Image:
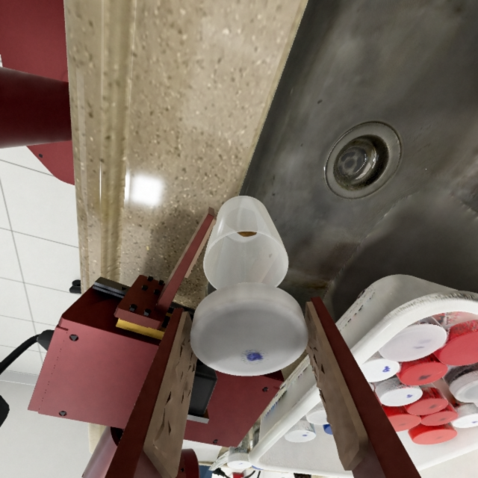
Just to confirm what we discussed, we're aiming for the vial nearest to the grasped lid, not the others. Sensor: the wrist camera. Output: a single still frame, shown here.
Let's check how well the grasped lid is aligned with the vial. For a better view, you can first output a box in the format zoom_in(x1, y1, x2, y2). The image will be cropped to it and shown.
zoom_in(100, 170, 320, 390)
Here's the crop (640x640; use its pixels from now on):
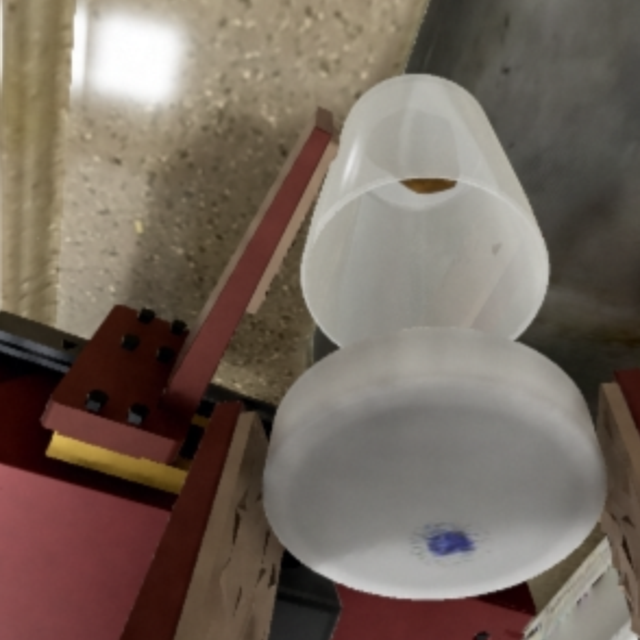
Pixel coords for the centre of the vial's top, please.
[425, 283]
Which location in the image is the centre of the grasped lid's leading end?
[431, 446]
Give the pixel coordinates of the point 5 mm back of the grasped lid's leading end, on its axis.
[433, 479]
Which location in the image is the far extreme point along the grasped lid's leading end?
[436, 541]
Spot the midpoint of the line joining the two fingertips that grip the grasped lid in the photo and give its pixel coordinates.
[432, 450]
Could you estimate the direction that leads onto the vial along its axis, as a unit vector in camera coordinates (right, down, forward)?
[-0.01, -0.50, 0.87]
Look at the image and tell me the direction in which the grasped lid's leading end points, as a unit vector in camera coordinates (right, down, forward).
[-0.01, -0.48, 0.88]
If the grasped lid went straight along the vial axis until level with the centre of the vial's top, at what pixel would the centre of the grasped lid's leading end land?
[425, 338]
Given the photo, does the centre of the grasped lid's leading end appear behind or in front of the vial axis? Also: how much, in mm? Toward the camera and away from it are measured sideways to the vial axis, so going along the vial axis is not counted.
12 mm behind
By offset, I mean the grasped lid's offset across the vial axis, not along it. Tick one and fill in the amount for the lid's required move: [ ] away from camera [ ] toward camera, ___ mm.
Toward camera, 12 mm
